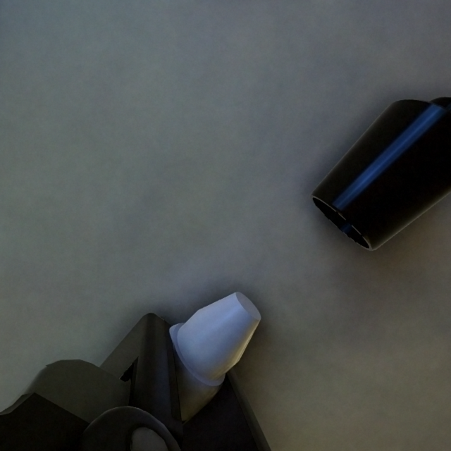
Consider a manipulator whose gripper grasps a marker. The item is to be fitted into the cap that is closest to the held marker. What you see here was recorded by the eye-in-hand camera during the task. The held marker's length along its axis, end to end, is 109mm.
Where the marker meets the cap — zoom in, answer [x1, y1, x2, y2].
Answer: [181, 110, 451, 380]
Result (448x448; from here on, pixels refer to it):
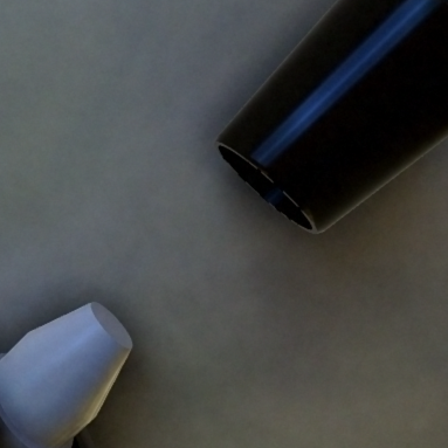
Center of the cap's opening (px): x=262, y=186
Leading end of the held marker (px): x=111, y=324
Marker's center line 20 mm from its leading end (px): x=14, y=417
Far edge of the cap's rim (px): x=256, y=191
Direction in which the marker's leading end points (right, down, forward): [0.69, -0.71, -0.14]
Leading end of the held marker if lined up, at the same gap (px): x=110, y=329
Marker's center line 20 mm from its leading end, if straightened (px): x=14, y=415
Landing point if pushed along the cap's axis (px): x=258, y=186

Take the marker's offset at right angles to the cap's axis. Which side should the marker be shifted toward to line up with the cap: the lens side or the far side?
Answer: the lens side

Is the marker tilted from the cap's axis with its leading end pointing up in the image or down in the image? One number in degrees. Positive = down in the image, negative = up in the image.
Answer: -1
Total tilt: 1 degree
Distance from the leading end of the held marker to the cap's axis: 2.0 mm
